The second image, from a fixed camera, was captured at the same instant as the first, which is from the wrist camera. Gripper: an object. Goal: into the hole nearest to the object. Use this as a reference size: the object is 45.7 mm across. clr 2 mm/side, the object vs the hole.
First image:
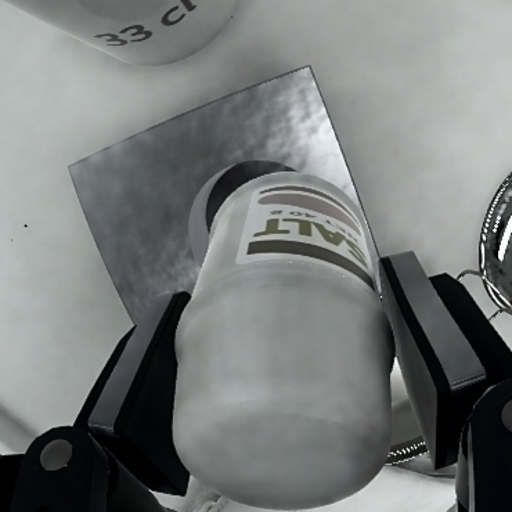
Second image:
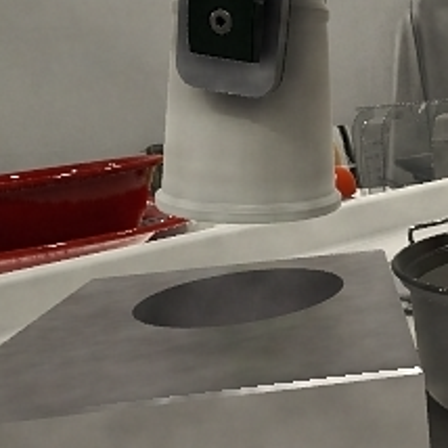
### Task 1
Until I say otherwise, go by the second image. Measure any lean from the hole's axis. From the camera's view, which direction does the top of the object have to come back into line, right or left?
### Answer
Left
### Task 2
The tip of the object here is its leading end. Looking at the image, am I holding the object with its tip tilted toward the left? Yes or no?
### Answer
Yes
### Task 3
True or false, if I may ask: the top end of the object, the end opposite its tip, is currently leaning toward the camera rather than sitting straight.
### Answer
True
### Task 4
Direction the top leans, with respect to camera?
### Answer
Toward the camera.
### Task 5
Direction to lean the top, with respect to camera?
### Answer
Away from the camera.
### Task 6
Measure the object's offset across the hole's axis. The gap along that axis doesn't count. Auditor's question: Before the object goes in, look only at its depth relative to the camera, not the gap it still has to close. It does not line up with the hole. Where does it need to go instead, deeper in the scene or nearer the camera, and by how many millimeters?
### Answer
Nearer the camera, 9.1 mm
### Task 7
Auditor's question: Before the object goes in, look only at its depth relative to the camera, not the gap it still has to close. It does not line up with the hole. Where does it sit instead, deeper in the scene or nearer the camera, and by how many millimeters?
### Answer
Deeper in the scene, 9.1 mm
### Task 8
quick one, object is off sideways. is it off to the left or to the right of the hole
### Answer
to the right
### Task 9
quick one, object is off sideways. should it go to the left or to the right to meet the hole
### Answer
to the left
